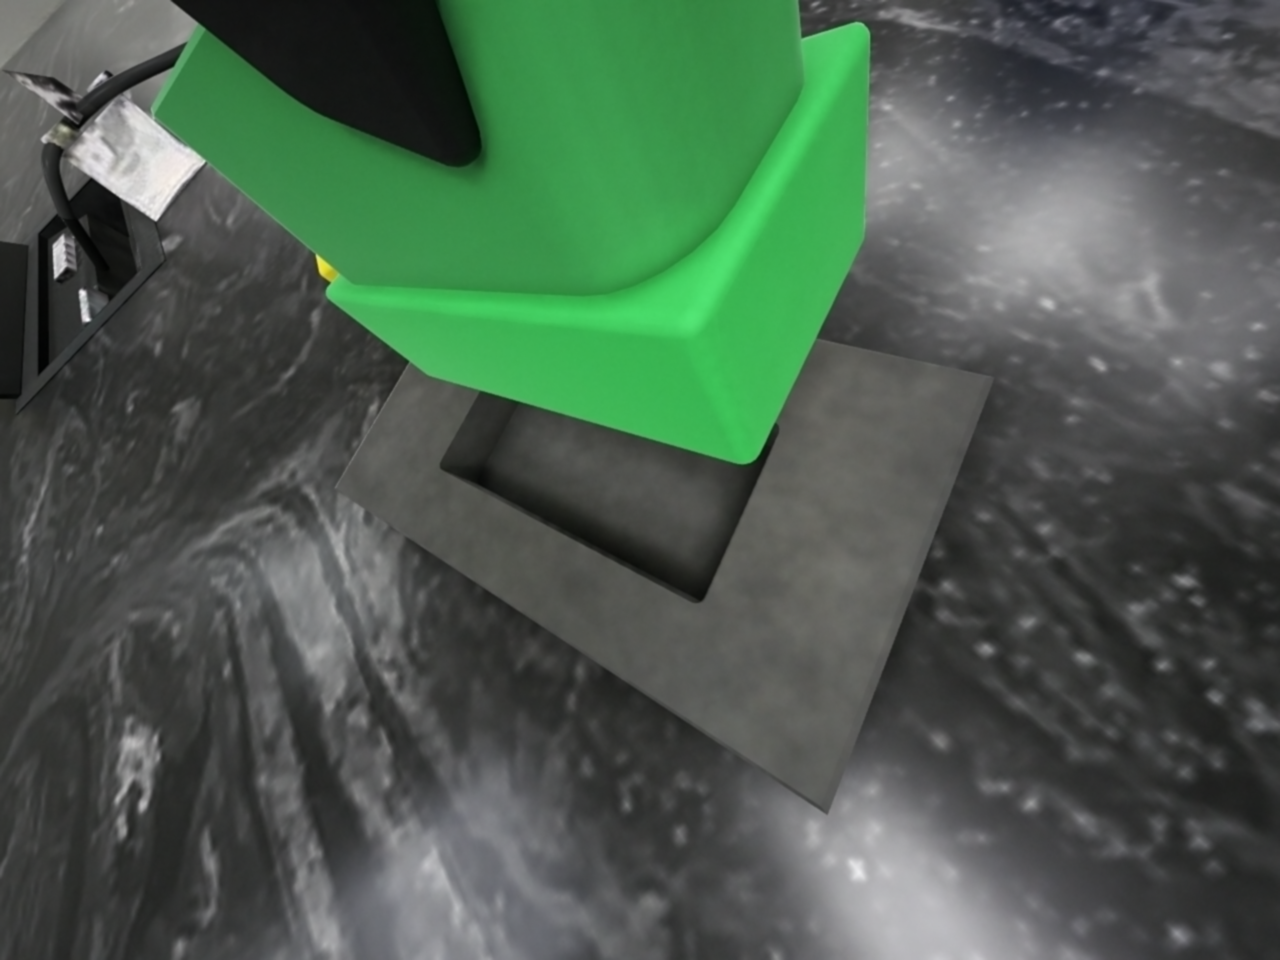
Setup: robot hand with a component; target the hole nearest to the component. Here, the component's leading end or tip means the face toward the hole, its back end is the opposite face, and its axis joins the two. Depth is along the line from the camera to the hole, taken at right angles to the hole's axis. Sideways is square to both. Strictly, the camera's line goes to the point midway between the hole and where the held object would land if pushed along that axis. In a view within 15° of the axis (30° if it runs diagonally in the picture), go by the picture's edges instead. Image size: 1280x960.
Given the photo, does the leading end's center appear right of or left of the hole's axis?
Right
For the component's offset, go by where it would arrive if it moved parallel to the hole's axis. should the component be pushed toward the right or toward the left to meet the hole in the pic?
toward the left
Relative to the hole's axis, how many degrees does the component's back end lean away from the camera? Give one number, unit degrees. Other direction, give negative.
12
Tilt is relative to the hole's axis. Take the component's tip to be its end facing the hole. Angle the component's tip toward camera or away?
away
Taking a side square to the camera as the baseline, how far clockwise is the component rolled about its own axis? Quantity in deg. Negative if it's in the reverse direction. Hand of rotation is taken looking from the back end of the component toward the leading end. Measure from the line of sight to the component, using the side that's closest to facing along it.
-34
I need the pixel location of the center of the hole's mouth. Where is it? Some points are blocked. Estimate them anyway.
(587, 448)
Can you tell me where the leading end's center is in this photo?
(595, 320)
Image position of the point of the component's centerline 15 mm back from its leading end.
(531, 224)
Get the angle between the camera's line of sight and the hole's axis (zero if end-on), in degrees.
33
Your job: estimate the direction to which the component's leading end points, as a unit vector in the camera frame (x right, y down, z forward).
[0.41, 0.44, 0.80]
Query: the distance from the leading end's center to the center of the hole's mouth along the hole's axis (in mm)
23.9
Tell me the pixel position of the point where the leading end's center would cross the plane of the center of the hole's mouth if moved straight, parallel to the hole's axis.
(644, 396)
